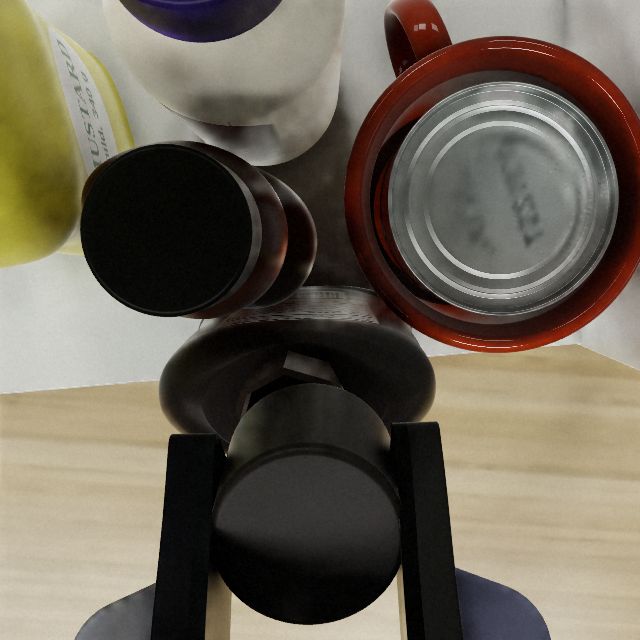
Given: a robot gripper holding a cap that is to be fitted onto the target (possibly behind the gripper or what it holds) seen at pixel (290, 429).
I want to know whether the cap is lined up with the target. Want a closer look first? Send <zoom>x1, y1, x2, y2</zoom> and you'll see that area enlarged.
<zoom>200, 300, 510, 610</zoom>
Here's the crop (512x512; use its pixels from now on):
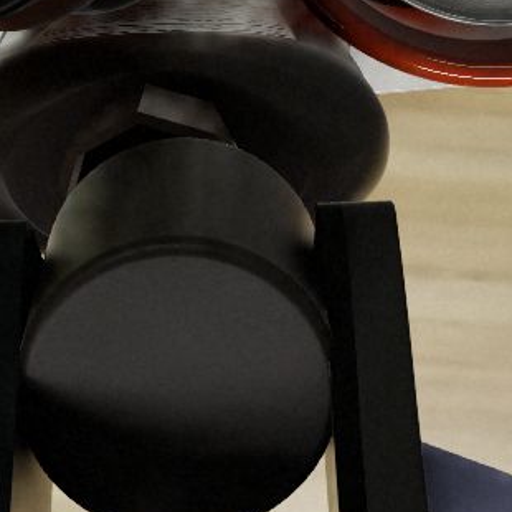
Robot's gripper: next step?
Tilt the cap's rear end 7.5° up in the image, pivoting on its leading end. Shift the cap 4.3 mm left and 2.2 mm up in the image. Then guide it straight on.
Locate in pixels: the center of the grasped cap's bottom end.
[183, 269]
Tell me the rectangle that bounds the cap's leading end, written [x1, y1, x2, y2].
[47, 137, 319, 394]
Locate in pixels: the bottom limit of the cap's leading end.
[183, 395]
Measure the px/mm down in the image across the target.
8.0
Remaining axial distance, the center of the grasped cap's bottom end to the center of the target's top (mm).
Can't tell exactly from nearly end-on: roughly 13 to 30 mm. A side view would settle it.
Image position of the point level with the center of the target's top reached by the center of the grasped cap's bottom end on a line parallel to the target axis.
[185, 230]
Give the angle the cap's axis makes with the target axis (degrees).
7.5°
